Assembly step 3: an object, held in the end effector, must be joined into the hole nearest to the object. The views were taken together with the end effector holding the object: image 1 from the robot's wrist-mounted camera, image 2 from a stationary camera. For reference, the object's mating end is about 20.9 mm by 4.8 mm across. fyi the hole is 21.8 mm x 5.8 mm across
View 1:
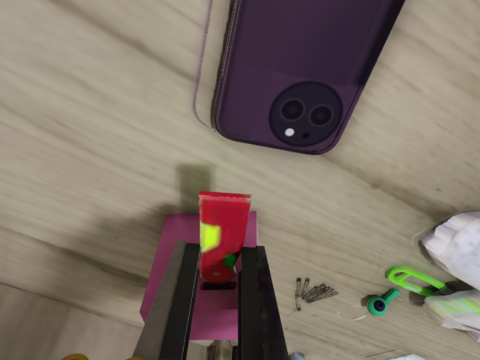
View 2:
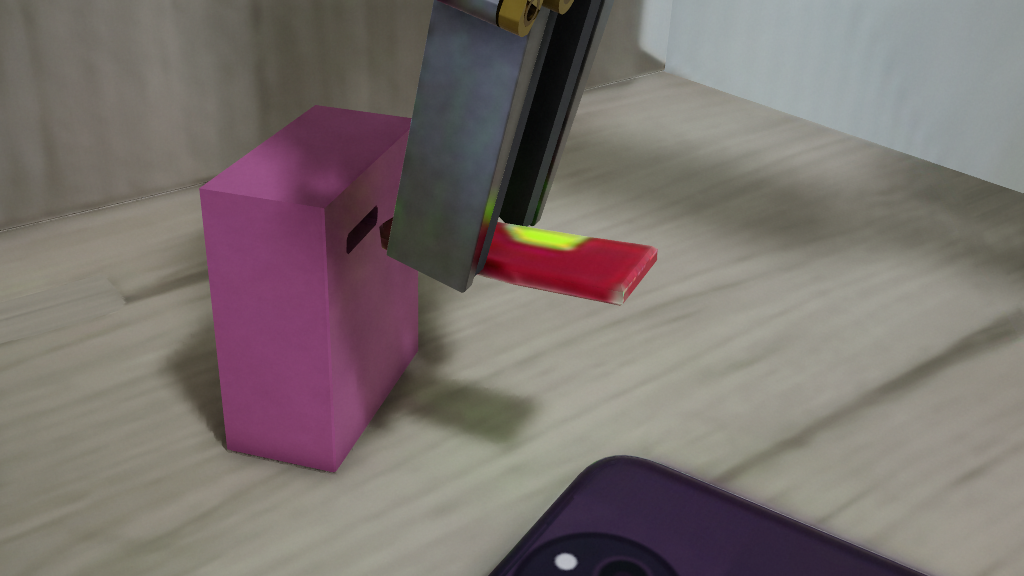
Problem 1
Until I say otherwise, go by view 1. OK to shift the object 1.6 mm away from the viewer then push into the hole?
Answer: No. Tilt the object's tail end 8.7° to the left and 6.2° away from the viewer, pivoting on its leading end. Turn it 2.3° clockwise, as seen from its tail end. Then make that move, and slide it straight in.
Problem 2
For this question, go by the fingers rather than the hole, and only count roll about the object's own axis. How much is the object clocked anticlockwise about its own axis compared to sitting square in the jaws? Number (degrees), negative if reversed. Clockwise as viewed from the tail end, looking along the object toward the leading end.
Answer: 1.9
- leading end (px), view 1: (216, 281)
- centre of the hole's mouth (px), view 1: (218, 285)
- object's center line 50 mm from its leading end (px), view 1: (221, 226)
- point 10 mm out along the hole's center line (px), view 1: (216, 275)
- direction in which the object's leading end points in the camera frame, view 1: [-0.09, 0.74, 0.67]
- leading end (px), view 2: (384, 227)
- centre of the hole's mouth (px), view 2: (362, 229)
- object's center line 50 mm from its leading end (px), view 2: (559, 259)
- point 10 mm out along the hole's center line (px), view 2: (397, 234)
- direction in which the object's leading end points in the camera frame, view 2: [-0.90, -0.18, 0.39]
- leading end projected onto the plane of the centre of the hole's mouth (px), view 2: (362, 223)
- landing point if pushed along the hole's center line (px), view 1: (218, 288)
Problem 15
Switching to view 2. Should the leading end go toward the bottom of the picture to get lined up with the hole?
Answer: yes
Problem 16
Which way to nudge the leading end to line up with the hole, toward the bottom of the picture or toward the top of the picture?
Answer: down
